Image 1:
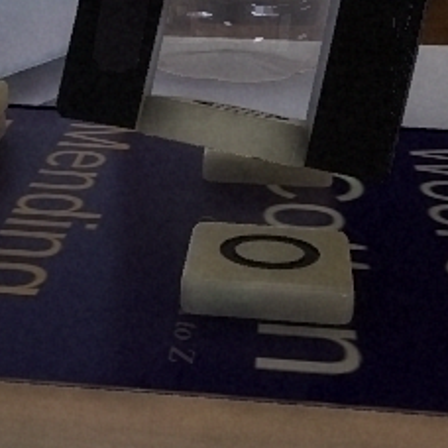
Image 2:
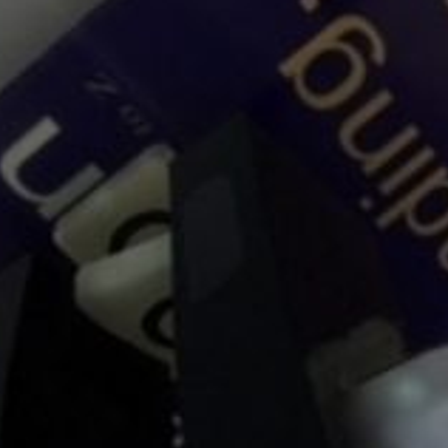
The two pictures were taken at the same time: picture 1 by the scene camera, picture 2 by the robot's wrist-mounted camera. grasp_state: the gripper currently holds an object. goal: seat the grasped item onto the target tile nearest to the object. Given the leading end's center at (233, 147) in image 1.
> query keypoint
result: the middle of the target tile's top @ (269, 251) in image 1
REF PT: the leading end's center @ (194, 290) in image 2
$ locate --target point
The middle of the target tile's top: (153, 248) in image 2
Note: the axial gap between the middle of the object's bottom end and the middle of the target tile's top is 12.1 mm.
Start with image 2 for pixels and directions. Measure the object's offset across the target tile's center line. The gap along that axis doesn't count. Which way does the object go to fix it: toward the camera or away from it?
Away from the camera, 2.0 mm.
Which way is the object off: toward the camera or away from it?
Toward the camera, 2.0 mm.
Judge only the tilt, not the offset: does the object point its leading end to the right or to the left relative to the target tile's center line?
Left
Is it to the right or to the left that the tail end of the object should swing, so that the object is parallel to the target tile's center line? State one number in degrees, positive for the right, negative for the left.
-2.0
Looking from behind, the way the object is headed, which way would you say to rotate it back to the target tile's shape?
Counterclockwise.
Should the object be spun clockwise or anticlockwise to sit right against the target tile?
anticlockwise
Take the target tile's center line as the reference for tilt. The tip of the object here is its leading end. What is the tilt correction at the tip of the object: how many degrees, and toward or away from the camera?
14.9° away from the camera
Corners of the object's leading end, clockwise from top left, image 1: (130, 131), (178, 129), (328, 161), (299, 168)
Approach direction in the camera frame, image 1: [-0.03, 0.96, 0.27]
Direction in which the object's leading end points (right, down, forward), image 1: [-0.19, 0.98, 0.06]
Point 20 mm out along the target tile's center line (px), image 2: (153, 352)
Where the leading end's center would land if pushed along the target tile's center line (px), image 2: (189, 234)
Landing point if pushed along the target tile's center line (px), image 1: (229, 244)
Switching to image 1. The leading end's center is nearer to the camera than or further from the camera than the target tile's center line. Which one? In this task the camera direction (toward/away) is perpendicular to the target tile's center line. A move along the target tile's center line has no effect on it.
Further
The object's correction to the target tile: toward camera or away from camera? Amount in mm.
Toward camera, 1.4 mm.
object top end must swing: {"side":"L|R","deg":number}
{"side":"L","deg":8.1}
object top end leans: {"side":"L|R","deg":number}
{"side":"R","deg":8.1}
